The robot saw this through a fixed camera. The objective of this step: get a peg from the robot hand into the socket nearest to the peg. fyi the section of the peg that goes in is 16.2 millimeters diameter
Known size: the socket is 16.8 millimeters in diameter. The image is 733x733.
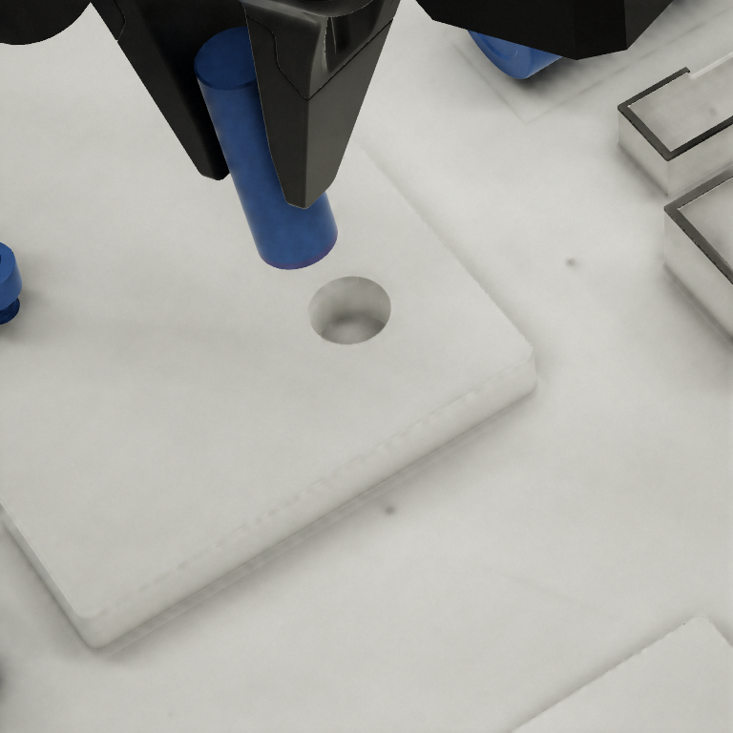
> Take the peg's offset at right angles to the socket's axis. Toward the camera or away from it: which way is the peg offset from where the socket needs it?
Toward
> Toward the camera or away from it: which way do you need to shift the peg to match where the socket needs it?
Away
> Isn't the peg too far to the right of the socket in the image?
No
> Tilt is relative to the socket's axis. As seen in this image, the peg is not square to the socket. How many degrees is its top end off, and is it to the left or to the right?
6 degrees, to the left
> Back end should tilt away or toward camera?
toward
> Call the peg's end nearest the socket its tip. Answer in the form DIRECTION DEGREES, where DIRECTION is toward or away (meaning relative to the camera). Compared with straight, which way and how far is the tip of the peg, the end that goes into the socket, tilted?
toward 6
